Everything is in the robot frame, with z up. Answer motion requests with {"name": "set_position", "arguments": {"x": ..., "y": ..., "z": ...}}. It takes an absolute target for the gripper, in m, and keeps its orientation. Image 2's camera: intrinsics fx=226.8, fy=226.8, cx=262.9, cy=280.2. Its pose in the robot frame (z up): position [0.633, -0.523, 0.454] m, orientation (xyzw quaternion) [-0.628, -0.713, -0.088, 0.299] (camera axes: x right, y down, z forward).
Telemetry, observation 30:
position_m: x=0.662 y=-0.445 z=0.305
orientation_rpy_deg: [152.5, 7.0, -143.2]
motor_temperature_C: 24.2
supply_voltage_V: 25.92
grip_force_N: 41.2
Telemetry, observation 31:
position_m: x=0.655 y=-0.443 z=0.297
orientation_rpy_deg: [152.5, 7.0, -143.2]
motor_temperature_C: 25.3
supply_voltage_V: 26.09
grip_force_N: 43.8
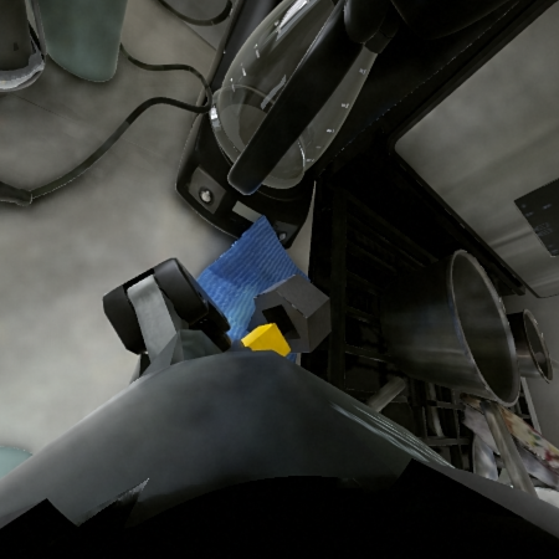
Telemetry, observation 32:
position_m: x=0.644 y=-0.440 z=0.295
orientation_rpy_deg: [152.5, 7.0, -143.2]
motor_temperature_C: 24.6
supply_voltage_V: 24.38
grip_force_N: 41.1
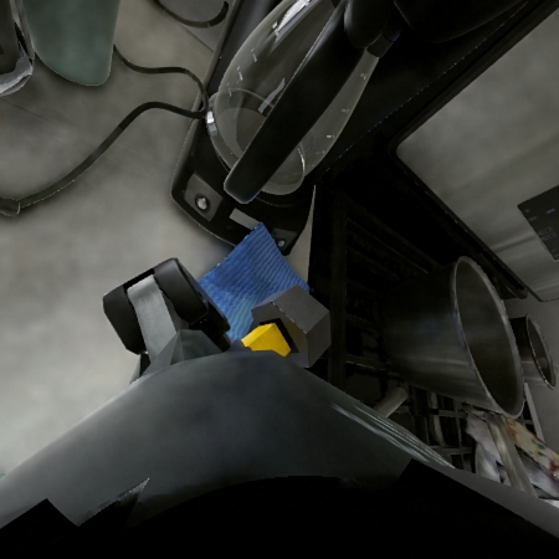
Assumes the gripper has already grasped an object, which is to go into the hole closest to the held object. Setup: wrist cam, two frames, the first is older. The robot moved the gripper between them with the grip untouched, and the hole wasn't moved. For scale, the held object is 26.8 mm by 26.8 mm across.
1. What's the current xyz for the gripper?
x=0.644 y=-0.440 z=0.295

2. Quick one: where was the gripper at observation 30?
x=0.662 y=-0.445 z=0.305
